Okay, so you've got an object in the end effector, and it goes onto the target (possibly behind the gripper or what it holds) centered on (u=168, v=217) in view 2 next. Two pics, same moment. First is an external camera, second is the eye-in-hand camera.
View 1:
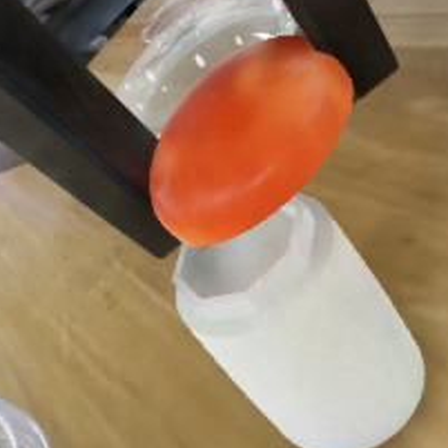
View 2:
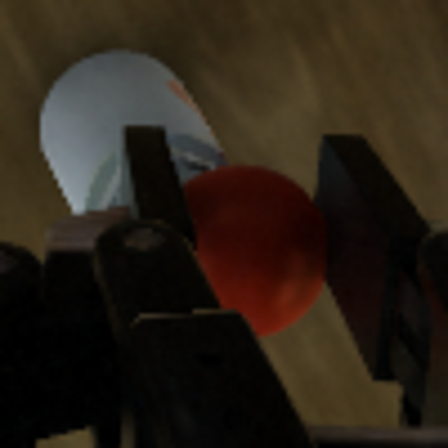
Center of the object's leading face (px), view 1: [252, 156]
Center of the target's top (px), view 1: [234, 244]
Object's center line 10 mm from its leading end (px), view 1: [204, 99]
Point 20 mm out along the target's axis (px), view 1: [158, 145]
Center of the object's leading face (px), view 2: [238, 246]
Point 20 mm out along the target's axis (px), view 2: [199, 271]
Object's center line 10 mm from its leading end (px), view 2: [250, 271]
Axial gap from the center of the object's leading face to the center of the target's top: 0.0114 m
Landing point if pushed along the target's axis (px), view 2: [218, 217]
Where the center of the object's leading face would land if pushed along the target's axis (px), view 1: [288, 214]
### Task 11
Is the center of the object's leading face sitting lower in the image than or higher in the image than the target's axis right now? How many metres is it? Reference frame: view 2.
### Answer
0.0007 m lower
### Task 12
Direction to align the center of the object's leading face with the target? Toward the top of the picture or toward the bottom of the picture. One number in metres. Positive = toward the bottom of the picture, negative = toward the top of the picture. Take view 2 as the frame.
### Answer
-0.0007
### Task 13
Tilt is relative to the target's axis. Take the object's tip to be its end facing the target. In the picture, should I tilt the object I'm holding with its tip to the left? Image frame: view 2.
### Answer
Yes
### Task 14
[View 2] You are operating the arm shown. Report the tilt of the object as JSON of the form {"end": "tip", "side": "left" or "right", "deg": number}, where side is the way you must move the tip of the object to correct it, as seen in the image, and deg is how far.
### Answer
{"end": "tip", "side": "left", "deg": 8}
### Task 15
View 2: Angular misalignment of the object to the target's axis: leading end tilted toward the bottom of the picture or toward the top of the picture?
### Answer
Down
